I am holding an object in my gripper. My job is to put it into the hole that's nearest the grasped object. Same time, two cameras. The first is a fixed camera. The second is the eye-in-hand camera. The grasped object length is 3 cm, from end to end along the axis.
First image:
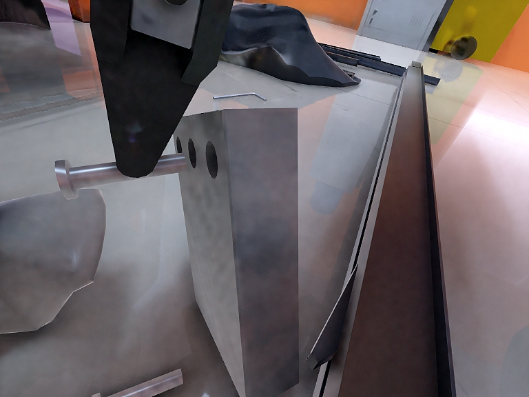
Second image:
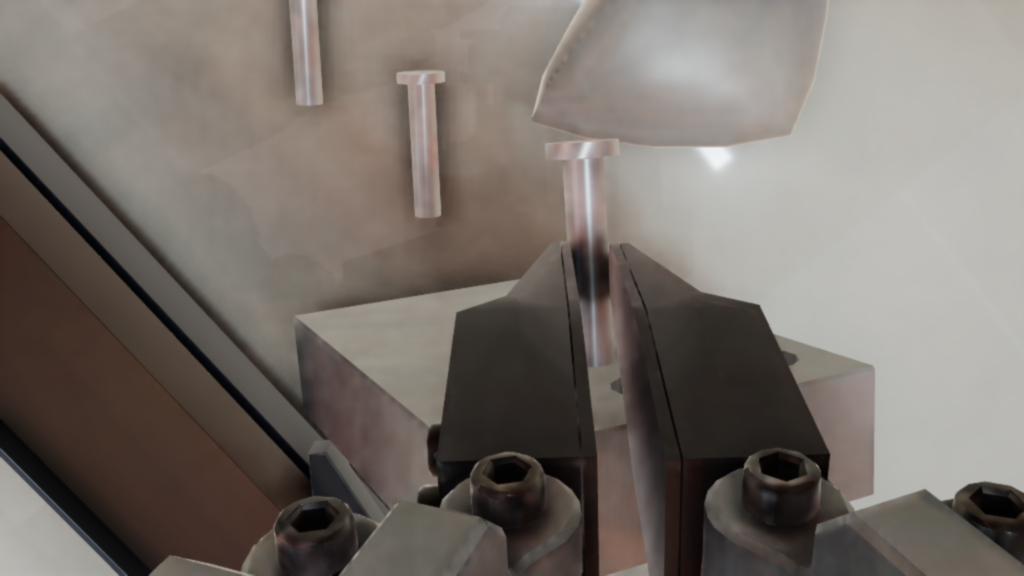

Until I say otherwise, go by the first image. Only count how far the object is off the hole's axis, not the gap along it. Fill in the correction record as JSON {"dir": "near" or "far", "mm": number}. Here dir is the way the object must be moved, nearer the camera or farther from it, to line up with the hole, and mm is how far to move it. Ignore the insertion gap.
{"dir": "far", "mm": 6.8}

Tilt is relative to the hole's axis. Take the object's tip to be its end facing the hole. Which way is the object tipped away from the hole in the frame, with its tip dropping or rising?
rising

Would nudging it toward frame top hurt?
No

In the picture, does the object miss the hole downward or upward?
It misses downward in the picture.

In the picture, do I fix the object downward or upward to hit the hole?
Fix it upward in the picture.
